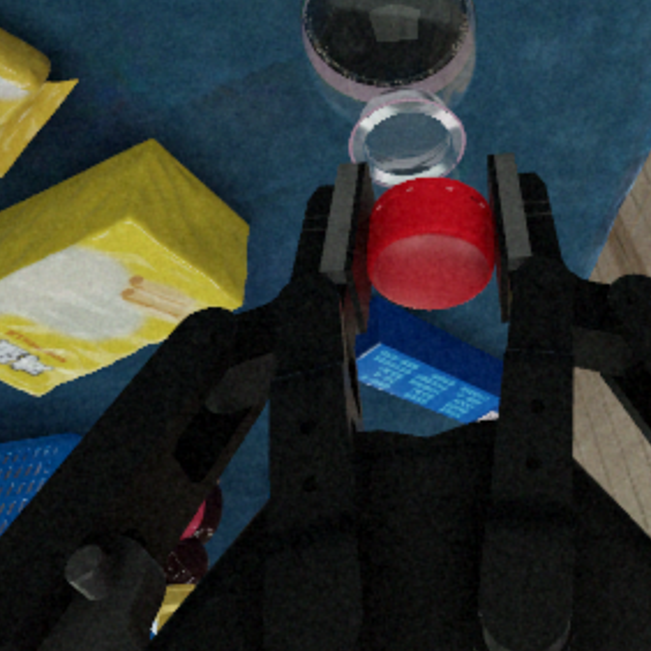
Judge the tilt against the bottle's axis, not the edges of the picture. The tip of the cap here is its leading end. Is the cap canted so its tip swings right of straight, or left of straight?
Right
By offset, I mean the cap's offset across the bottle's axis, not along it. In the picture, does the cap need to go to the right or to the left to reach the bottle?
It needs to go to the left.
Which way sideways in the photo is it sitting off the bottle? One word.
right
